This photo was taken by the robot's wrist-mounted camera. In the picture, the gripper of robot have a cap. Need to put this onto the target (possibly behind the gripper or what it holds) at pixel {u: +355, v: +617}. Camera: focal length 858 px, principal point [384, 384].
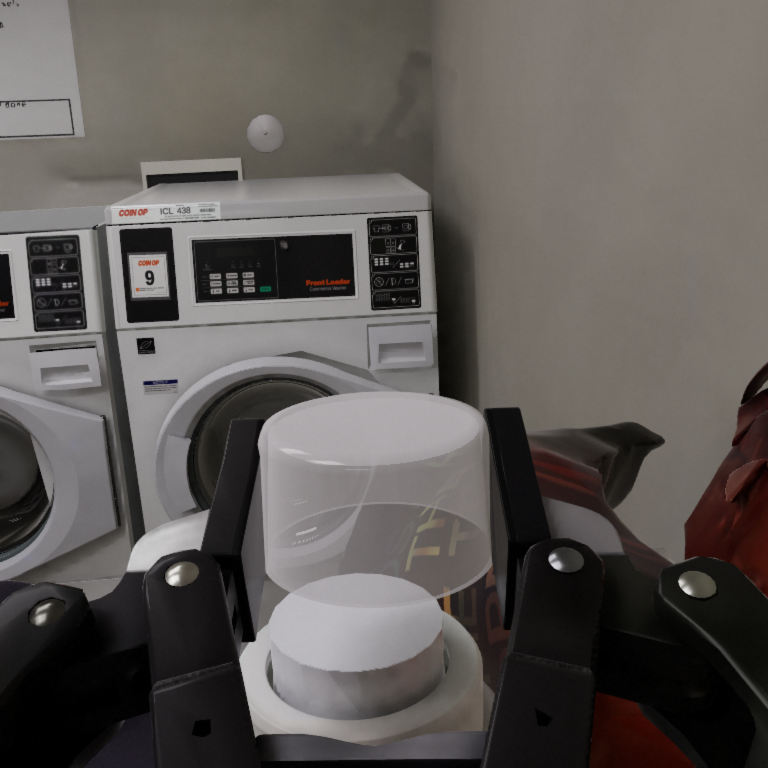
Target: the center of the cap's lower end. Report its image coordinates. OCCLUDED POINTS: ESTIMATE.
[379, 548]
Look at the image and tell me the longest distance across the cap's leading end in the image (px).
234
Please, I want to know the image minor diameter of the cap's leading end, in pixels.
105
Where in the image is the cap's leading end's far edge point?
[375, 503]
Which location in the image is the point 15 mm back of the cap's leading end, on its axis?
[376, 477]
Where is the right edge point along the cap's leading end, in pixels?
[496, 542]
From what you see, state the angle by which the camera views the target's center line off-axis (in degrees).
57
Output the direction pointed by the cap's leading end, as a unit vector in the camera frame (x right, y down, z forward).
[0.04, 0.97, 0.26]
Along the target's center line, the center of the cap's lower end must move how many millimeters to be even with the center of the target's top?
29 mm
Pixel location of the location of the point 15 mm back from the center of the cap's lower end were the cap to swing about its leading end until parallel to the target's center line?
[376, 478]
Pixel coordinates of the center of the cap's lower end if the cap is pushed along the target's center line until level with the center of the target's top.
[384, 674]
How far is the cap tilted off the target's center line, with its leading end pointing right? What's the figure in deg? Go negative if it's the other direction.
0
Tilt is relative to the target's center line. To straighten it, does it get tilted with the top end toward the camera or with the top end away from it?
Top toward
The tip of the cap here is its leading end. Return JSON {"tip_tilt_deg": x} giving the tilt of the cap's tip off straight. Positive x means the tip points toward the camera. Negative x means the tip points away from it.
{"tip_tilt_deg": 3}
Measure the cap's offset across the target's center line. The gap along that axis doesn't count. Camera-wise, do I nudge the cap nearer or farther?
farther
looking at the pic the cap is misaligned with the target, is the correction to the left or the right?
to the left
